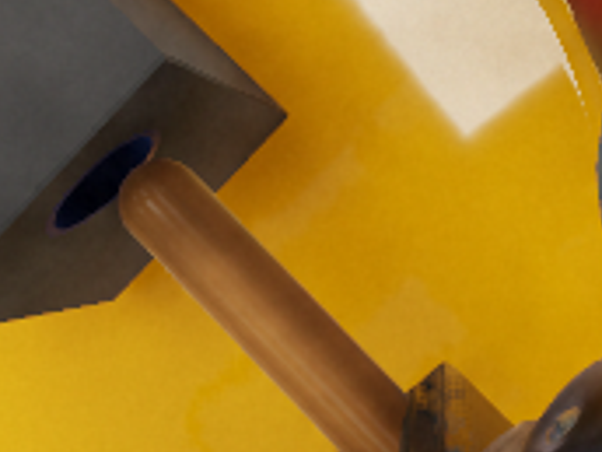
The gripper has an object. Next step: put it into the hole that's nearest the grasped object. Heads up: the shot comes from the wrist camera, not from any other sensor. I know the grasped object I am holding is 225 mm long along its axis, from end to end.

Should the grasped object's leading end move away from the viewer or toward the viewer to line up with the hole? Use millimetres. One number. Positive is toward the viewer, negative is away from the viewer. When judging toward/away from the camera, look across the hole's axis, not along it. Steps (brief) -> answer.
Leading end at (131, 170), hole at (104, 183)
Gap along the axis ≈ 2.4 mm
Pushed straight in, it lands at (118, 156)
Its miss has a component of 9.3 px toward the viewer
Scale that way ≈ 1.83 px/mm
Offset = 9.3 / 1.83 = 5.1 mm
Answer: -5.1
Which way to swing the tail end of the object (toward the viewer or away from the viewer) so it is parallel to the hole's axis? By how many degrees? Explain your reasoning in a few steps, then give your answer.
If it were straight, the object would be seen about 78° from end-on
It's seen about 85° from end-on
Its tail end leans 85 - 78 = 7° away from the viewer, so its leading end points toward the viewer
Answer: toward, 7°
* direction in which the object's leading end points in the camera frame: [-0.70, -0.71, 0.10]
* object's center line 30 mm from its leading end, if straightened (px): (310, 352)
